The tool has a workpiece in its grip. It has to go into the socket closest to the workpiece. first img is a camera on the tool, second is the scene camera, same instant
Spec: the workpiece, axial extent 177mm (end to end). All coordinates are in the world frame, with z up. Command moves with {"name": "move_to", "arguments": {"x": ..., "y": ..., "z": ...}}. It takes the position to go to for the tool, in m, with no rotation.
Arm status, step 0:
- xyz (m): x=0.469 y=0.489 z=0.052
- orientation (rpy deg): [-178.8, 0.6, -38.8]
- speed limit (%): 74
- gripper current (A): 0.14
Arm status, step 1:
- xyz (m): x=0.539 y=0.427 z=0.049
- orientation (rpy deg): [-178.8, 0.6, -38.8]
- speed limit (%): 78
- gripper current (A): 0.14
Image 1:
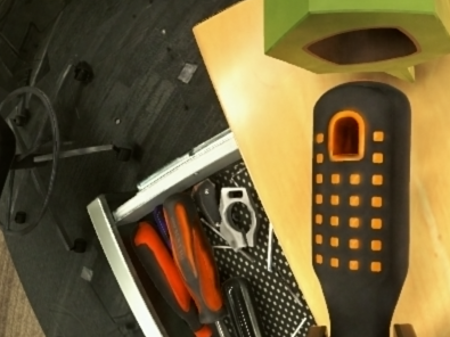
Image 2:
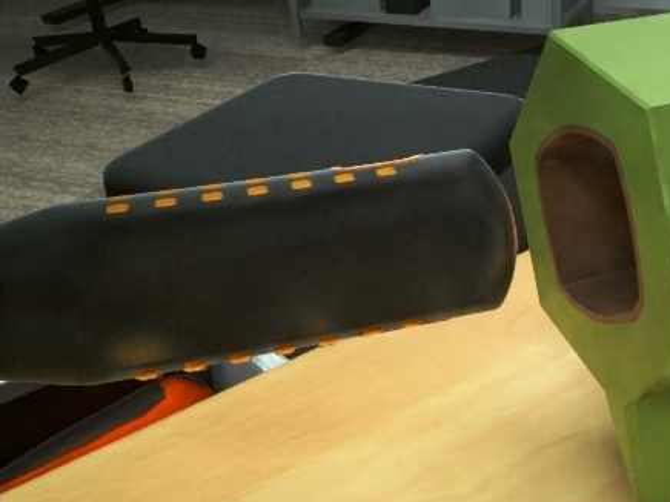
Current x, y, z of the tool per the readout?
x=0.539 y=0.427 z=0.049

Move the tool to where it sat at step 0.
{"name": "move_to", "arguments": {"x": 0.469, "y": 0.489, "z": 0.052}}
